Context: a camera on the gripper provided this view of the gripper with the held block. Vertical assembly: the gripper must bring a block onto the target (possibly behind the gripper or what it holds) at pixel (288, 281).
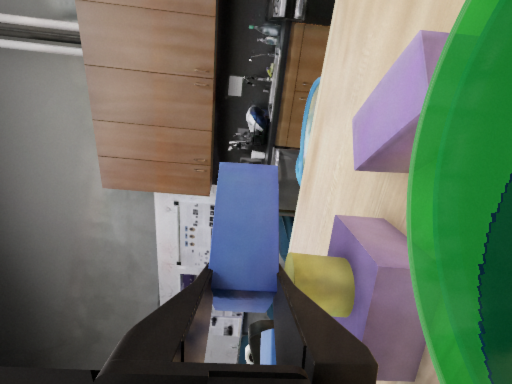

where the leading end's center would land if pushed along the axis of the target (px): [290, 245]
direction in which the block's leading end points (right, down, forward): [1.00, 0.06, 0.04]
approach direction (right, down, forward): [0.99, 0.07, 0.07]
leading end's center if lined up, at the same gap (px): [269, 280]
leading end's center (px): [271, 244]

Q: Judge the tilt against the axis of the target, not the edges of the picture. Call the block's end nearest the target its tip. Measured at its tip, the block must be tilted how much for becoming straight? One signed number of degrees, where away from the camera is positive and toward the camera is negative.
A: +2°

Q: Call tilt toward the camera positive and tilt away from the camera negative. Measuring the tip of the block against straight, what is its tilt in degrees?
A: +2°
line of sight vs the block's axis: 84°
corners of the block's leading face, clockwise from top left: [278, 164], [280, 293], [265, 314], [266, 215]

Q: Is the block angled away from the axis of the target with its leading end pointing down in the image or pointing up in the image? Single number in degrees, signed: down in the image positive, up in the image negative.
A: -1
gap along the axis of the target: 0.012 m
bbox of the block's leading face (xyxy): [265, 164, 280, 314]
